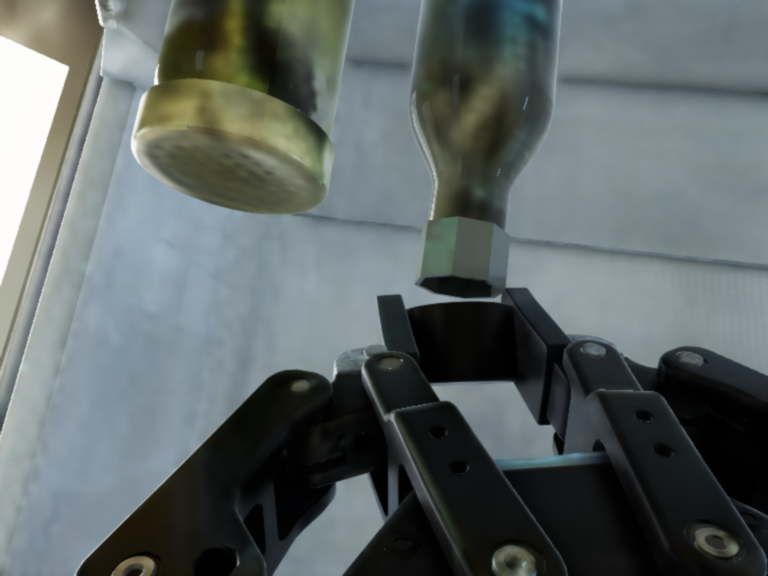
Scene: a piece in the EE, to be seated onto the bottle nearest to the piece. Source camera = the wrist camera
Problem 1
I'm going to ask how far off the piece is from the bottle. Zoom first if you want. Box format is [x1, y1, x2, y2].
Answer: [370, 260, 530, 420]
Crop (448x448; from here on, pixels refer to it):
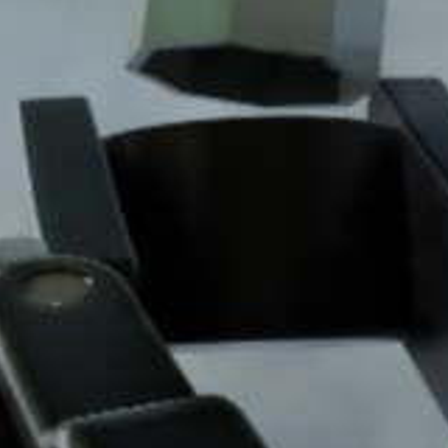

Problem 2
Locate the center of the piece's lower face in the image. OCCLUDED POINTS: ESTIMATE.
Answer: [242, 139]

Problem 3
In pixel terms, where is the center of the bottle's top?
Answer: [248, 78]

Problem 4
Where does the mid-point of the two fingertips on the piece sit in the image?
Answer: [222, 180]

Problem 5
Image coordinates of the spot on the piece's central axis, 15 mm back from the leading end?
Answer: [251, 294]

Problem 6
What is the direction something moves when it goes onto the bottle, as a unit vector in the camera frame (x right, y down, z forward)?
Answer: [0.13, -0.96, 0.23]

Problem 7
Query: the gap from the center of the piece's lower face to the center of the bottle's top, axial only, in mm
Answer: 7.1 mm

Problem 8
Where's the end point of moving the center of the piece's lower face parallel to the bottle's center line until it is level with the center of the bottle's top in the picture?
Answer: [250, 70]

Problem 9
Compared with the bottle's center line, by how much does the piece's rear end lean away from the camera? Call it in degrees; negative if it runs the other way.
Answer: 4

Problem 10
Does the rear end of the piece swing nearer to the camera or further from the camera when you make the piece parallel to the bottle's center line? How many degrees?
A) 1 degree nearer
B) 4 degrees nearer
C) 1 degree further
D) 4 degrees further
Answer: B

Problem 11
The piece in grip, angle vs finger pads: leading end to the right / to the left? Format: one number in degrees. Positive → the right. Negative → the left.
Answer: 1

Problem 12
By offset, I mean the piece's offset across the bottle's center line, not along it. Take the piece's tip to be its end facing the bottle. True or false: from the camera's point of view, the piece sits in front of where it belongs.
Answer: True

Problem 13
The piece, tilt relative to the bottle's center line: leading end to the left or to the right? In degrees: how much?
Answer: left, 9 degrees

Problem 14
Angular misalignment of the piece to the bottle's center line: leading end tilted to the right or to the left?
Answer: left

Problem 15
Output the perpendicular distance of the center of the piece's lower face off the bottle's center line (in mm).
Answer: 3.5 mm
